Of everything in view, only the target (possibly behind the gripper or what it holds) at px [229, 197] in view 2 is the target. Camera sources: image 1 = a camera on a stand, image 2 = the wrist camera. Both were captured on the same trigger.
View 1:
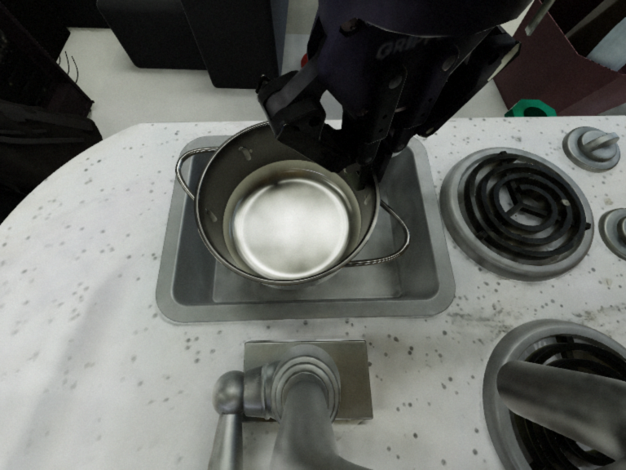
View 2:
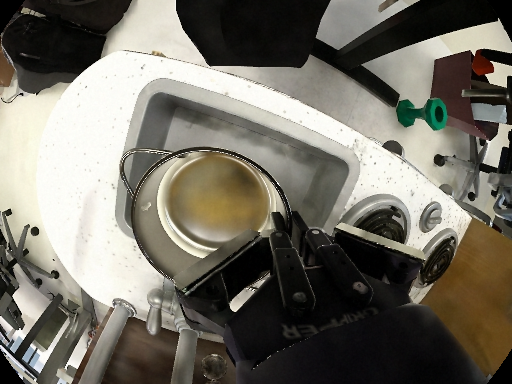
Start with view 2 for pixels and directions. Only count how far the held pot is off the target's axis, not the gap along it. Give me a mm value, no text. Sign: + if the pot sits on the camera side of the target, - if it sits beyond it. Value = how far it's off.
-10.1
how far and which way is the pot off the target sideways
11.2 mm left
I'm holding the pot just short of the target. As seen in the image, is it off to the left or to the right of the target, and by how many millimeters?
To the left, 11.2 mm
